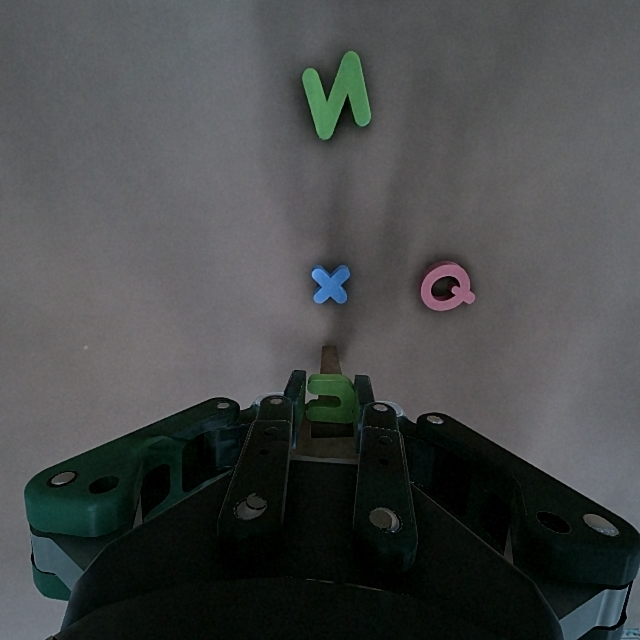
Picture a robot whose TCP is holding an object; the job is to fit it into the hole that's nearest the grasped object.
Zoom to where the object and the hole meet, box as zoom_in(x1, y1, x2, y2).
zoom_in(290, 350, 410, 470)
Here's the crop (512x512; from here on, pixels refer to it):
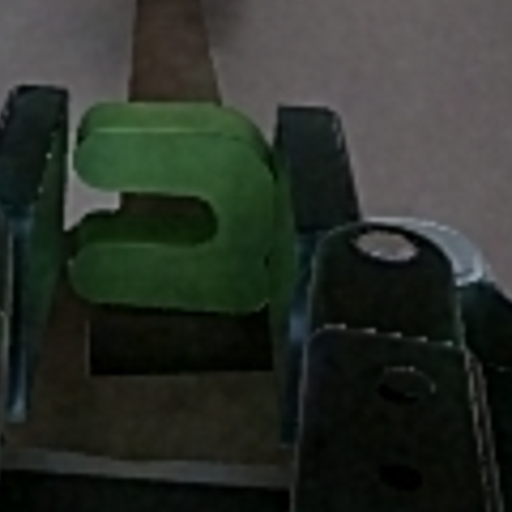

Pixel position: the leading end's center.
(174, 294)

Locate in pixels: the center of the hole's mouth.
(190, 343)

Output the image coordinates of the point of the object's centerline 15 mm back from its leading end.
(175, 180)

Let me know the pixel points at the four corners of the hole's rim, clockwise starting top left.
(87, 318), (291, 312), (300, 370), (85, 376)

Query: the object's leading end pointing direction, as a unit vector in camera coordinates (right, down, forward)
[0.00, 0.97, 0.23]

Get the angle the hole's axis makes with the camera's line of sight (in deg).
44°

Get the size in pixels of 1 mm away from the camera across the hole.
6.3

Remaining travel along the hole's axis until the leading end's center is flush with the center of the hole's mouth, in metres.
0.0048 m

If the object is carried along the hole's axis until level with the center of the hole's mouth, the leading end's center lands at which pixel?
(175, 323)

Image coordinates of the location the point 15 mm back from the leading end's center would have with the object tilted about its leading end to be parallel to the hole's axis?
(172, 198)

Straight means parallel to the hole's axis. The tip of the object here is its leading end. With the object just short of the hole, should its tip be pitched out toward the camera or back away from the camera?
Back away from the camera

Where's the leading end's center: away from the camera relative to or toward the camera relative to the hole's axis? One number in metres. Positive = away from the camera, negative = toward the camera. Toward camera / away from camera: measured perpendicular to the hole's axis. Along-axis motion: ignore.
0.0032

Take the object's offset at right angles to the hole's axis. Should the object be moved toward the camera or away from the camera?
toward the camera
